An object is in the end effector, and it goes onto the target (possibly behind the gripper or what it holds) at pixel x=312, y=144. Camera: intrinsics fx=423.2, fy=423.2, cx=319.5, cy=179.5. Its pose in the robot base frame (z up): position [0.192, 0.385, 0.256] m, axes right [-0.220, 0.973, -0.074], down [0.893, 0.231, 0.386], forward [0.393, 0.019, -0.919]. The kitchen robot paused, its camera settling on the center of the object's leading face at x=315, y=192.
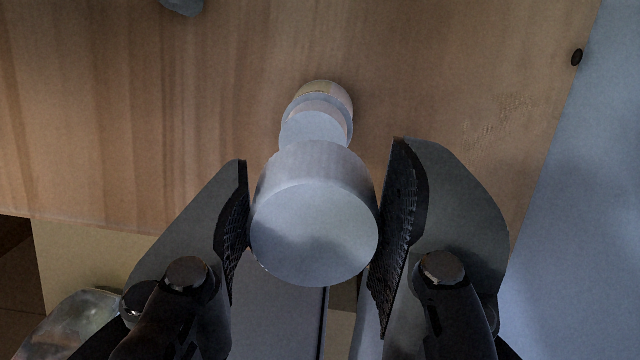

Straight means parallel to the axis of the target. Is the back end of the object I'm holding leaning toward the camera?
No.

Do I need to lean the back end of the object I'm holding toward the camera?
Yes.

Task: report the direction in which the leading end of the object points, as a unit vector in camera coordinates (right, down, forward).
[0.01, -0.48, 0.88]

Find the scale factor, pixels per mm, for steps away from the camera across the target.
2.0

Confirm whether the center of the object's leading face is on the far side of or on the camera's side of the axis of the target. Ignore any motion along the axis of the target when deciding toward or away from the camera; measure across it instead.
camera's side

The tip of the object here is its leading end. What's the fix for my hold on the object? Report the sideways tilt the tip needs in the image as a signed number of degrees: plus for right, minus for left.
5°

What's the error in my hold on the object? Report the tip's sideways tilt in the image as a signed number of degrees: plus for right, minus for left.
-5°

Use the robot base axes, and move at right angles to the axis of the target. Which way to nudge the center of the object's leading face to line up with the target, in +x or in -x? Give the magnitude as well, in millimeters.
+x, 7.6 mm

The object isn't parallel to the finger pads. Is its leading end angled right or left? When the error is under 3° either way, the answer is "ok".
ok

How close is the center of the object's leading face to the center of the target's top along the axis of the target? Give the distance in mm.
68.2 mm

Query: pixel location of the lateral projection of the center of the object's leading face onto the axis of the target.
x=293, y=209

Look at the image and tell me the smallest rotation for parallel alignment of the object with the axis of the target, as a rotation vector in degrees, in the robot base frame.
[5, -5, 0]

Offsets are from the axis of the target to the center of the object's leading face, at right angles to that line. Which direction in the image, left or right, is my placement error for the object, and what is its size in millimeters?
Right, 5.6 mm

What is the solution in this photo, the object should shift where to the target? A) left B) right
A

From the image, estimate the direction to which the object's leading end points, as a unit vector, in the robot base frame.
[-0.09, -0.09, -0.99]

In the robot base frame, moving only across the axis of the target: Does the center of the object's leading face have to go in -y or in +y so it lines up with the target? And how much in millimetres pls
-y, 5.7 mm

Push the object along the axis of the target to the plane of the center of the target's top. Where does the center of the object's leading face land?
x=327, y=131

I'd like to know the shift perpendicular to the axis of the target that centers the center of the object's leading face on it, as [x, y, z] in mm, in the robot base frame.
[7.6, -5.7, 0.0]
